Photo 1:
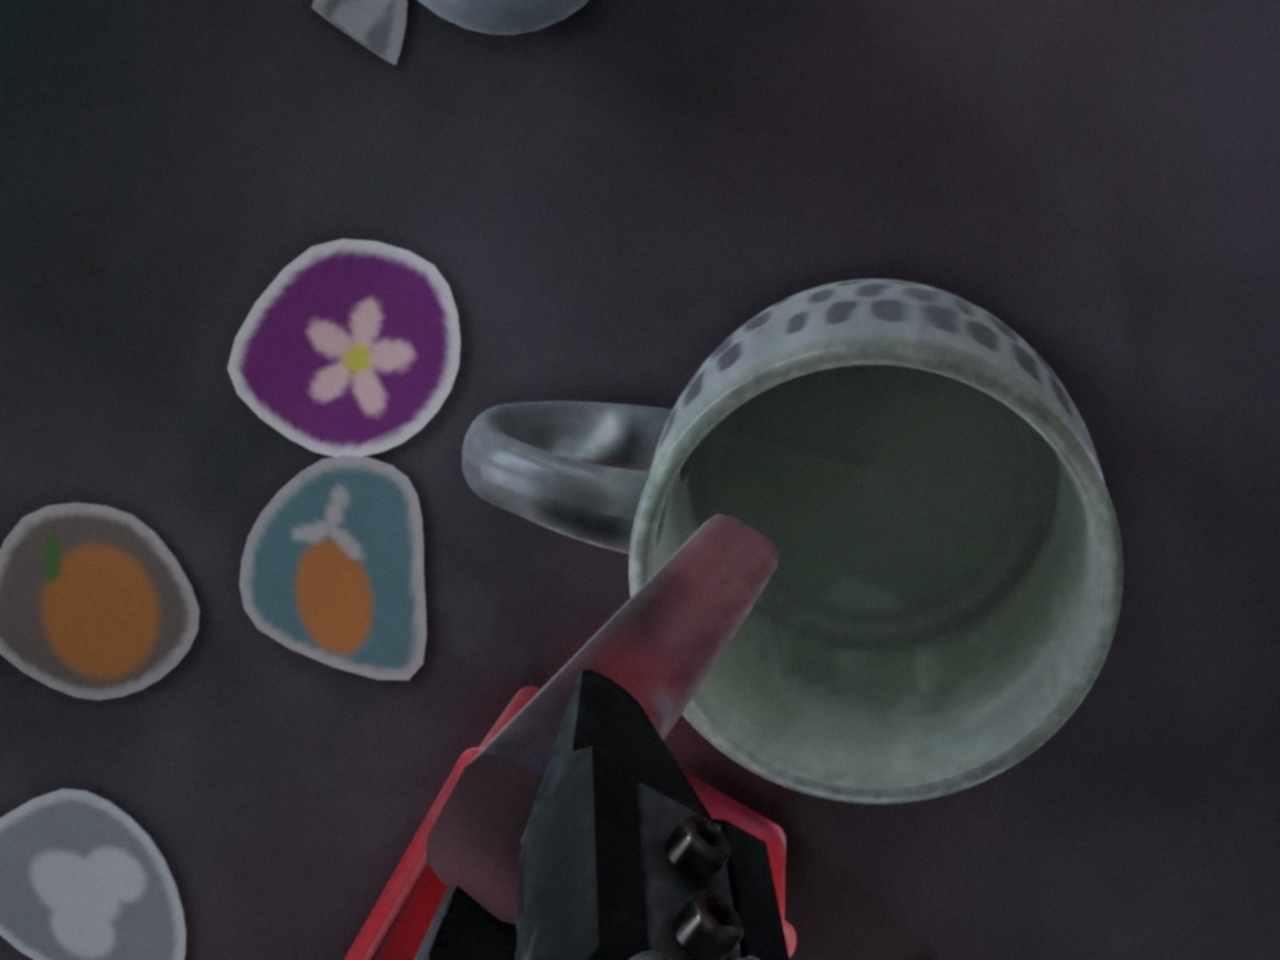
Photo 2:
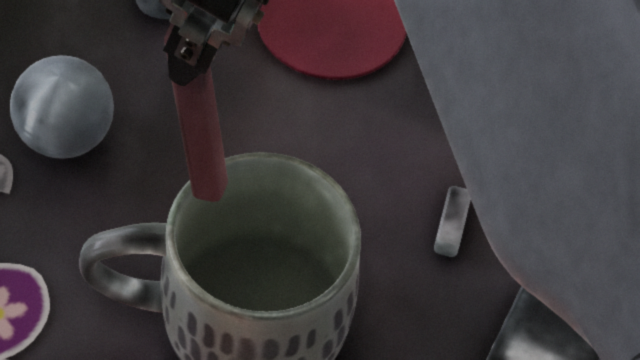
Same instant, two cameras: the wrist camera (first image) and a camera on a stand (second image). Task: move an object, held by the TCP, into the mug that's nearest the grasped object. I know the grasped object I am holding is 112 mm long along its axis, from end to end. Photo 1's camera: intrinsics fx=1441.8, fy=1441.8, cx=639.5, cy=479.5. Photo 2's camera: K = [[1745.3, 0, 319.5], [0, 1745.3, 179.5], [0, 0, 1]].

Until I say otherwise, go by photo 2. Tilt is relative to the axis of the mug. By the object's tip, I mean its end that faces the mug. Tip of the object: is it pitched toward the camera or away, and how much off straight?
Toward, 2.5°
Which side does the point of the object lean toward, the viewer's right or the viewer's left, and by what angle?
The viewer's right, 7.2°
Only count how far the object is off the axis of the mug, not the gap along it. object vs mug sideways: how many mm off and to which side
27.4 mm, left
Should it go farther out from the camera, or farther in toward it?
Farther in toward the camera, 6.1 mm.
